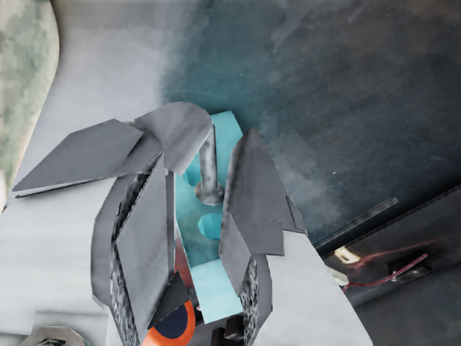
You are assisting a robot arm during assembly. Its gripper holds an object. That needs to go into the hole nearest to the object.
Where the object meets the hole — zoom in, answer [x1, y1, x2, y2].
[100, 110, 280, 290]
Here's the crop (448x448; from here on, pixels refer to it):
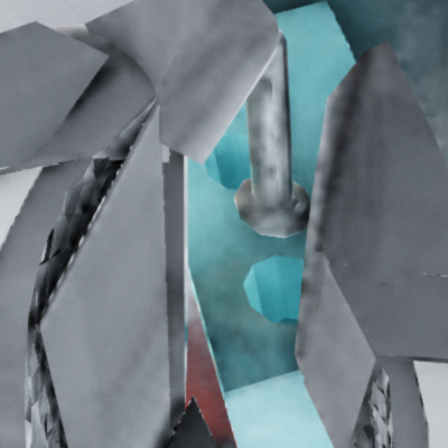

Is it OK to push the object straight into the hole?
Not yet. Swing the object's back end 4° left and 8° to the near side, pivoting on its leading end. Then push it straight in.

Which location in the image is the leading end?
(273, 212)

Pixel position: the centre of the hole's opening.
(286, 289)

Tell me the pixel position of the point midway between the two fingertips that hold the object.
(279, 96)

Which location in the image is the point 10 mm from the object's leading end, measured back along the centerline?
(269, 133)

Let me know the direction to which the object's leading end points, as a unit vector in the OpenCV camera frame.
[0.01, 0.75, 0.66]

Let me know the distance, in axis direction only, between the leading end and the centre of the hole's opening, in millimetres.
13.6

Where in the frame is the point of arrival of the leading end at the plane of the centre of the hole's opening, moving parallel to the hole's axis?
(286, 290)

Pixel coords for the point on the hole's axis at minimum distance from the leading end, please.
(273, 211)

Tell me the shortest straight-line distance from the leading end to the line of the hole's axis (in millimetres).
0.1
